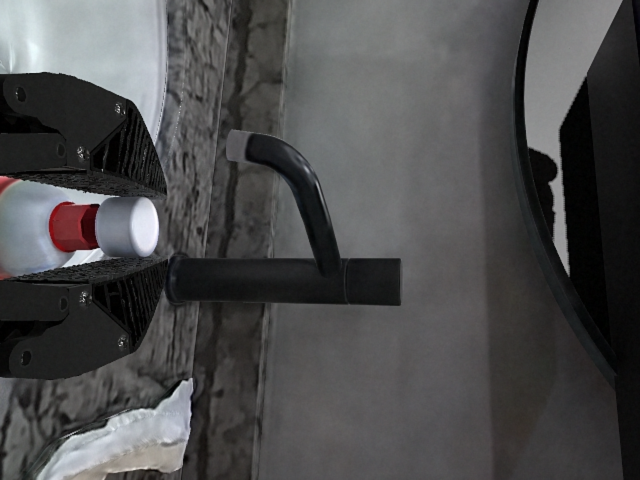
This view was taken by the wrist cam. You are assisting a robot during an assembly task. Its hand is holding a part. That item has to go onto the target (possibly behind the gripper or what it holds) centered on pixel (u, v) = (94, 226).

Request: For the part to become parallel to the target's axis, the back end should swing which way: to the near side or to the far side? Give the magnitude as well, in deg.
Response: 9° to the near side
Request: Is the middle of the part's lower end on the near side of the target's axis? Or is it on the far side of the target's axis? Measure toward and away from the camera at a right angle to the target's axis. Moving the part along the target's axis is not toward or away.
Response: Far side
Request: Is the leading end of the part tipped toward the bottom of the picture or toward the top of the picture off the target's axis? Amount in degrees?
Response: 1° up
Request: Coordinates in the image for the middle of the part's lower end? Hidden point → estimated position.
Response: (110, 227)
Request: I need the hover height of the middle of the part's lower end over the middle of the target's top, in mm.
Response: 3.9
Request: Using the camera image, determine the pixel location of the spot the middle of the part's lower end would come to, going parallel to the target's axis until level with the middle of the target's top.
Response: (101, 227)
